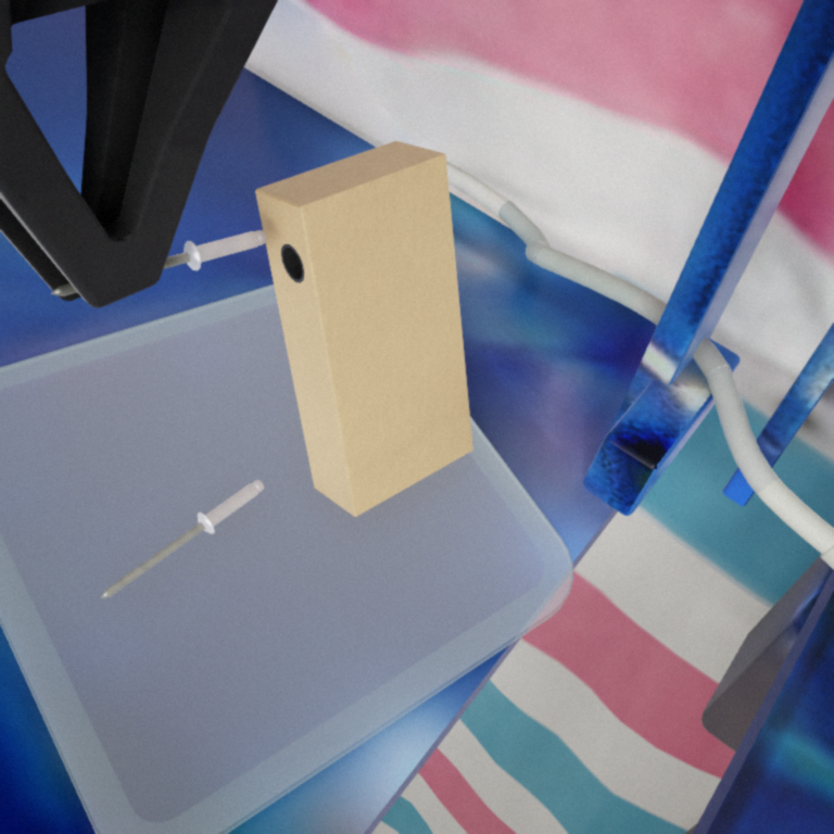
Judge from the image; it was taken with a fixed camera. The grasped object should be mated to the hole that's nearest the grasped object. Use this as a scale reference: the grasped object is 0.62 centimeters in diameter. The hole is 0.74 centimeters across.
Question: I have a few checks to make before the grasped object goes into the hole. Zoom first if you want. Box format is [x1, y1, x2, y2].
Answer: [140, 120, 340, 320]
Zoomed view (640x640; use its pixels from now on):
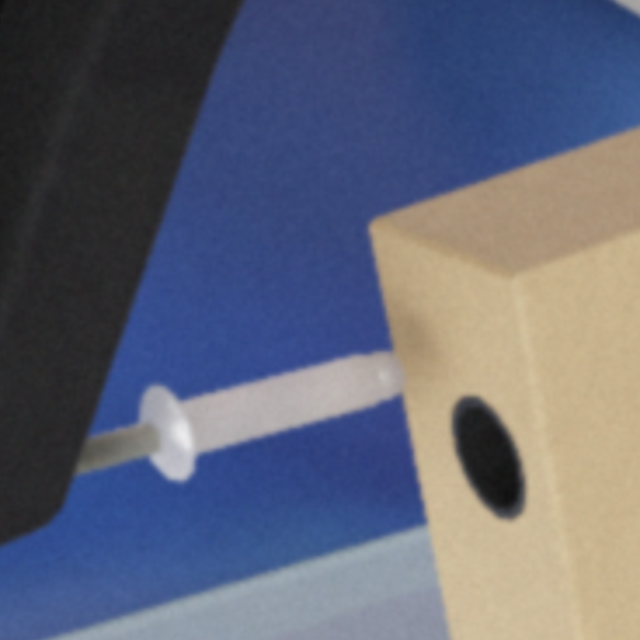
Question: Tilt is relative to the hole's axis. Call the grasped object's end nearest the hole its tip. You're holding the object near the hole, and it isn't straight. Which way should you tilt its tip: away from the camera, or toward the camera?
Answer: toward
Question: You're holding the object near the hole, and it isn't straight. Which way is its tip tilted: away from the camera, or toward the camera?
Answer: away
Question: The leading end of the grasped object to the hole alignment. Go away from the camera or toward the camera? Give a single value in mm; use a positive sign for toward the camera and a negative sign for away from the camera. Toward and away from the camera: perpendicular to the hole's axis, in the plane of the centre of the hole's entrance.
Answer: 0.7
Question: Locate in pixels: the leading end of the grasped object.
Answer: (401,370)
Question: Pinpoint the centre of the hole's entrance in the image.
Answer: (488,458)
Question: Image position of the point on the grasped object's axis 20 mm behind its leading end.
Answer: (131,442)
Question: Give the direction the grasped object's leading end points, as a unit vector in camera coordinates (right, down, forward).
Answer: [0.76, -0.33, 0.56]
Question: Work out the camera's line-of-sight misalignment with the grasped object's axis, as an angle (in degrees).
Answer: 60 deg
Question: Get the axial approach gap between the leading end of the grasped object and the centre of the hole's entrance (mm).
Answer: 3.2 mm
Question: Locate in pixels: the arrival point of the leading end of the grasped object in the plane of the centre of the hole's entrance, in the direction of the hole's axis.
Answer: (442,355)
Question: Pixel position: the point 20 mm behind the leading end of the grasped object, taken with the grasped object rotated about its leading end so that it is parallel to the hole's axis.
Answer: (132,471)
